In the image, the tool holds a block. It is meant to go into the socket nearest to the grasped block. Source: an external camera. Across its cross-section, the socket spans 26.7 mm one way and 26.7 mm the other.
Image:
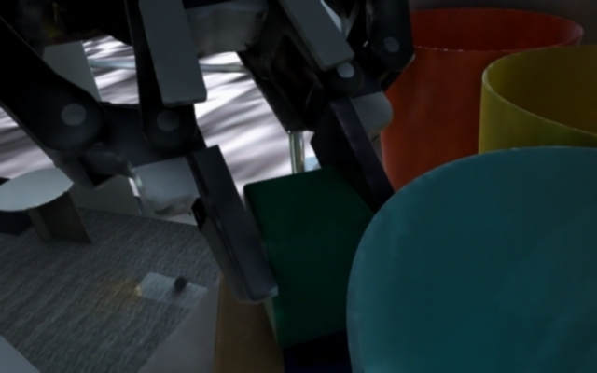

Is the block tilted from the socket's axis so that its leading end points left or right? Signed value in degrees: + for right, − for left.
-1

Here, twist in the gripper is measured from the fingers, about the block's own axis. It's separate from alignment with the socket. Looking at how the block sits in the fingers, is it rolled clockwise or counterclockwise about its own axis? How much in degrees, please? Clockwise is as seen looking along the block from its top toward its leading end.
Clockwise, 10°

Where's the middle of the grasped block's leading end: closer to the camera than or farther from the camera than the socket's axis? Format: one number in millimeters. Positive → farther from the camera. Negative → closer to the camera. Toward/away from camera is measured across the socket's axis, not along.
+5

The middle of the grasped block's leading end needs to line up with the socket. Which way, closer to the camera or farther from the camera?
Closer

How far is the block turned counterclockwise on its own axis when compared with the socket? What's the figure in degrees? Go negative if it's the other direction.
+12

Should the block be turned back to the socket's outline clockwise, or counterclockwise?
clockwise

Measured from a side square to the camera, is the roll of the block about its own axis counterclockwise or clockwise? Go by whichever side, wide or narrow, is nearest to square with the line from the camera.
Counterclockwise
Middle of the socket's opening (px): [339, 318]
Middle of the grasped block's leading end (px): [310, 300]
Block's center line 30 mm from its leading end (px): [305, 218]
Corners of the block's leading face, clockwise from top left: [256, 281], [334, 260], [371, 322], [279, 351]
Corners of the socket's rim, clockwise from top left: [288, 289], [373, 278], [400, 353], [297, 367]
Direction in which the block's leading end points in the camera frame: [0.05, 0.84, 0.54]
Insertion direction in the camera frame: [0.06, 0.84, 0.54]
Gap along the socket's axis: 2 mm
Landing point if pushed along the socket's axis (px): [310, 306]
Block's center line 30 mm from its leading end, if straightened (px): [304, 217]
